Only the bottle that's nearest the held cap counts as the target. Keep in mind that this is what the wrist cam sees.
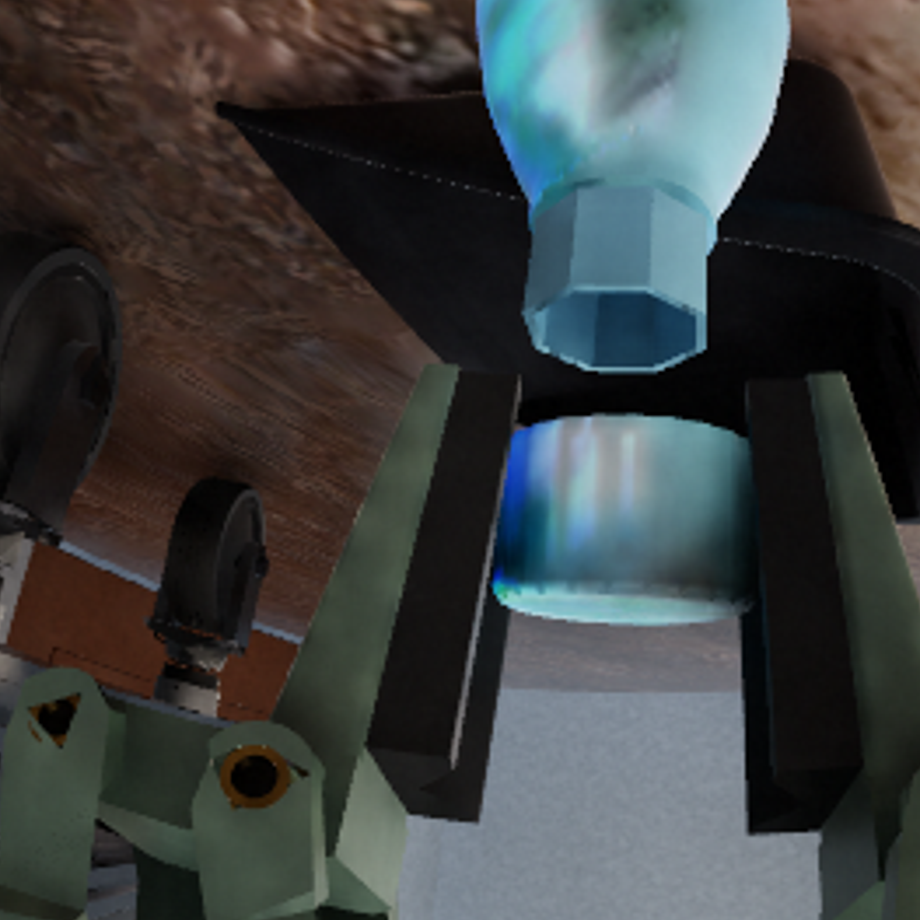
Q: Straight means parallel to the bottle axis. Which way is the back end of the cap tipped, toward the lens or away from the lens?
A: Away from the lens
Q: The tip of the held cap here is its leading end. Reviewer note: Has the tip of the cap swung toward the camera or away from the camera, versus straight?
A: The tip has swung 4° toward the camera.
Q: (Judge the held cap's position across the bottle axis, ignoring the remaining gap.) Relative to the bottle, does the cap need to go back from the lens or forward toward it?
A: Back from the lens, 3.4 mm.
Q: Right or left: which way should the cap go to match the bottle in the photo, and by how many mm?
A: Left, 2.8 mm
